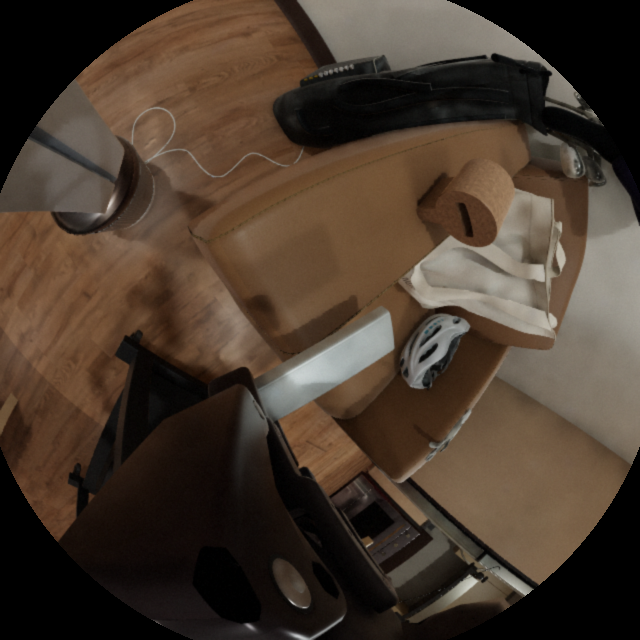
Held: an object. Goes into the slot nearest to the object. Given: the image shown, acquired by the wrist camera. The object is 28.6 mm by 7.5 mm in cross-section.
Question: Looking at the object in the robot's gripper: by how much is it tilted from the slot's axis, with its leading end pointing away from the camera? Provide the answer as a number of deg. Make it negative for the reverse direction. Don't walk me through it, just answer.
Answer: 12
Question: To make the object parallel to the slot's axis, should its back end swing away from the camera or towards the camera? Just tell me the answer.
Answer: Away
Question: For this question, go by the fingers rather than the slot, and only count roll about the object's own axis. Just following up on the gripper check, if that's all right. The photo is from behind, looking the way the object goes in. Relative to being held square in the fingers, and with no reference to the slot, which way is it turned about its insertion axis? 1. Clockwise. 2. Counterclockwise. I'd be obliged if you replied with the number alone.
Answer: 1
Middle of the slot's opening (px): (465, 220)
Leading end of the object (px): (389, 329)
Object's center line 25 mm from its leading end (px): (350, 353)
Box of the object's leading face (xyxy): [381, 306, 394, 348]
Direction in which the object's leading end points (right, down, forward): [0.86, -0.48, 0.18]
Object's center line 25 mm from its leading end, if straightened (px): (359, 365)
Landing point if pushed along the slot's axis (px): (466, 220)
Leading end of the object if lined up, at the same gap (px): (388, 328)
